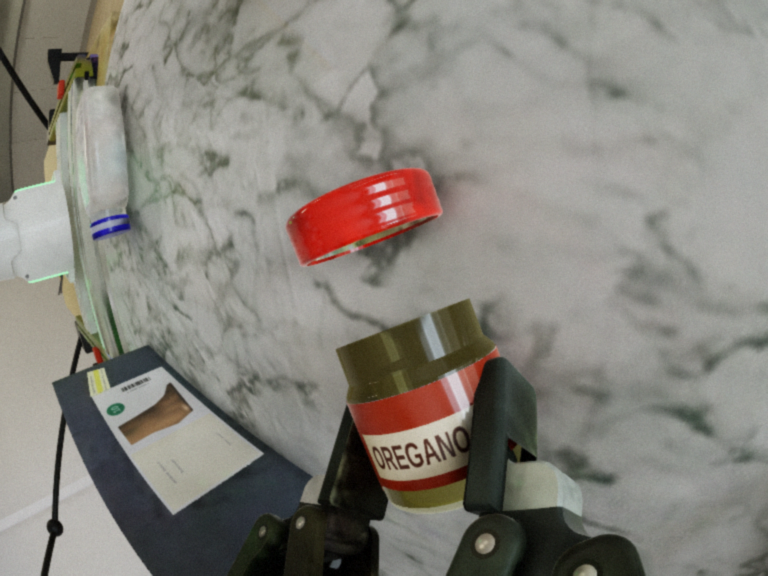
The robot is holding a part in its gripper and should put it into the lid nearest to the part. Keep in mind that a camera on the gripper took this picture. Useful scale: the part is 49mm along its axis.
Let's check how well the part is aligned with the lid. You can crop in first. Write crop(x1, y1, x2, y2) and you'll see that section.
crop(120, 90, 580, 550)
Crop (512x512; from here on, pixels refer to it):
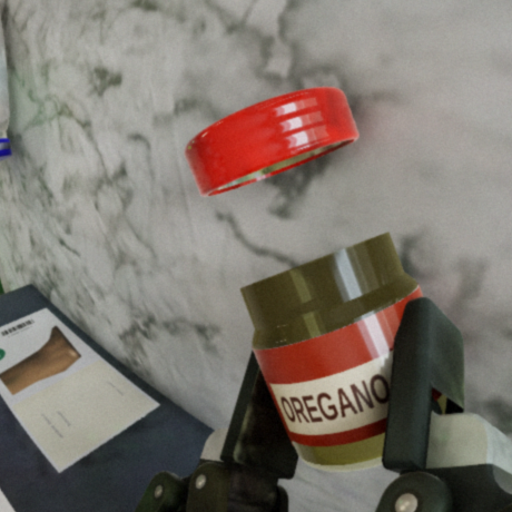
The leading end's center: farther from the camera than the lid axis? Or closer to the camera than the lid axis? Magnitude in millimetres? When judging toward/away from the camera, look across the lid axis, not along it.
Can't tell exactly from this view: somewhere between 9.0 mm closer and 9.0 mm farther. A closer look or another angle would help.
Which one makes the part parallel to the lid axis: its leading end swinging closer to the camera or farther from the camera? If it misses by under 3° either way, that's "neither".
Closer
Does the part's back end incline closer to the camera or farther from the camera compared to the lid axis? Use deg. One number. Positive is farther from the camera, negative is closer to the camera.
-11
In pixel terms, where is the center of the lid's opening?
[280, 167]
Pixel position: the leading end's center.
[314, 260]
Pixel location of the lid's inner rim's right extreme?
[353, 140]
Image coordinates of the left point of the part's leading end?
[240, 288]
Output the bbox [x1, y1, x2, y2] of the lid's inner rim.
[208, 138, 354, 195]
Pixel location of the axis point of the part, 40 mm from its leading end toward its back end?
[368, 402]
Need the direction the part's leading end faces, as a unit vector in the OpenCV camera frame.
[-0.35, -0.93, 0.13]
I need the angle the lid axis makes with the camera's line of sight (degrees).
86°
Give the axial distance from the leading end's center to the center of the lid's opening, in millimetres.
25.1 mm
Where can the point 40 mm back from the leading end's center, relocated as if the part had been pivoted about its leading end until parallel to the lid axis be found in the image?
[363, 391]
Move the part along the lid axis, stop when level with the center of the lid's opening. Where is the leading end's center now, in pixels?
[278, 167]
